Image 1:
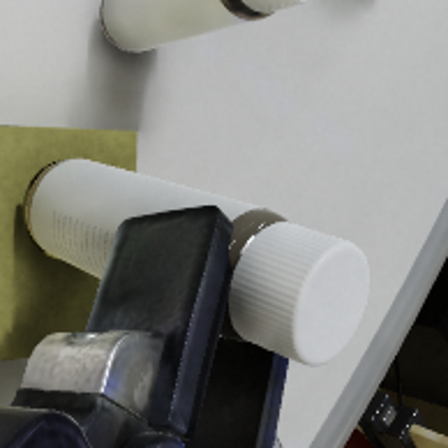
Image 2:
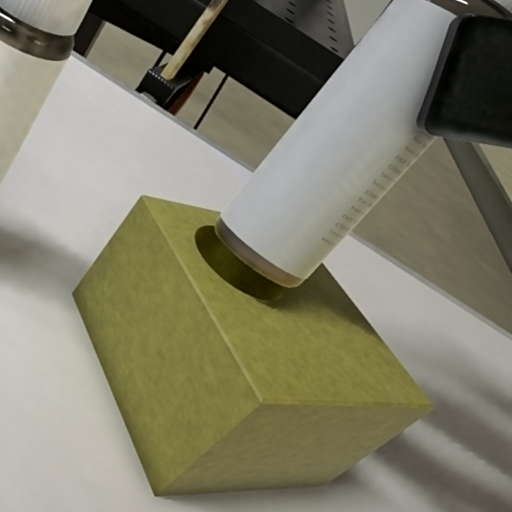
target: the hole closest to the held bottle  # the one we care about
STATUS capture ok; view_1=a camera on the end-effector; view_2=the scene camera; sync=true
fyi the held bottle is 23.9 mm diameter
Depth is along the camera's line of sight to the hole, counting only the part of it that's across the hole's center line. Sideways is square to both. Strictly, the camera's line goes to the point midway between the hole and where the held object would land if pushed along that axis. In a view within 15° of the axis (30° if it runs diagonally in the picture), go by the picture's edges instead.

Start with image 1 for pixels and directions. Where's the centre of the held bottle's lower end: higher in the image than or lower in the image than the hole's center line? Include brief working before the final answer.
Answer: Leading end at (65, 206), hole at (69, 209)
Gap along the axis ≈ 4.2 mm
Pushed straight in, it lands at (58, 205)
Its miss has a component of 3.4 px toward the top of the picture
Scale that way ≈ 4.07 px/mm
Offset = 3.4 / 4.07 = 0.8 mm
So: Higher
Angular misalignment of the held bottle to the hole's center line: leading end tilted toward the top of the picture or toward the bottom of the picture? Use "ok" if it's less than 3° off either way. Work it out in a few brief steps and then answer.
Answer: Leading end at (65, 206)
50 mm back along its center line: (213, 261)
If it were straight, that would be at (184, 218)
The difference has a component of 40.0 px toward the bottom of the picture
At about 5.54 px/mm, that's 40.0 / 5.54 = 7.2 mm
Its back end leans asin(7.2 / 50) = 8° that way, so its leading end points toward the top of the picture
So: Up
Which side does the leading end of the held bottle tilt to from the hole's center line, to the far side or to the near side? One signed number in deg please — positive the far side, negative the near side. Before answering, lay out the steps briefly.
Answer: Leading end at (65, 206)
50 mm back along its center line: (213, 261)
If it were straight, that would be at (184, 218)
The difference has a component of 37.3 px to the far side
At about 4.46 px/mm, that's 37.3 / 4.46 = 8.4 mm
Its back end leans asin(8.4 / 50) = 10° that way, so its leading end points to the near side
So: -10
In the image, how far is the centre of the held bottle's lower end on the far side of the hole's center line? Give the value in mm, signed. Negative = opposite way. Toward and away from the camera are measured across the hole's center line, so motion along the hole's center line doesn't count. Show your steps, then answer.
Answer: Image 1: leading end at (65, 206), hole at (69, 209)
Image 2: leading end at (252, 257), hole at (239, 261)
Let g be the gap along the axis, d the offset away from image 1's camera, and s the offset downward in image 1
s ≈ -0.8 mm
In image 1 it looks -0.9 mm out along the axis: 0.43 g + 0.91 d + 0.01 s = -0.9
In image 2 it looks 2.7 mm out along the axis: 0.9 g + 0.29 d + 0.31 s = 2.7
Solving: g = 4.2 mm, d = -3.0 mm
So: -3.0
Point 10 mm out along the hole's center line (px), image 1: (87, 211)
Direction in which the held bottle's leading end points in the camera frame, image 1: [-0.66, -0.25, 0.71]
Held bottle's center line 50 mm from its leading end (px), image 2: (415, 68)
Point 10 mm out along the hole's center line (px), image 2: (265, 231)
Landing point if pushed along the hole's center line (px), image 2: (241, 269)
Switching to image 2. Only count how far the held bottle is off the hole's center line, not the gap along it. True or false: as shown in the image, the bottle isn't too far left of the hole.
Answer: True
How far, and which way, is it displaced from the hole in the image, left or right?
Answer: 1.6 mm right
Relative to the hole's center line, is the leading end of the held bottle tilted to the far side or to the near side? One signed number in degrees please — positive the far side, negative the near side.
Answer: -13
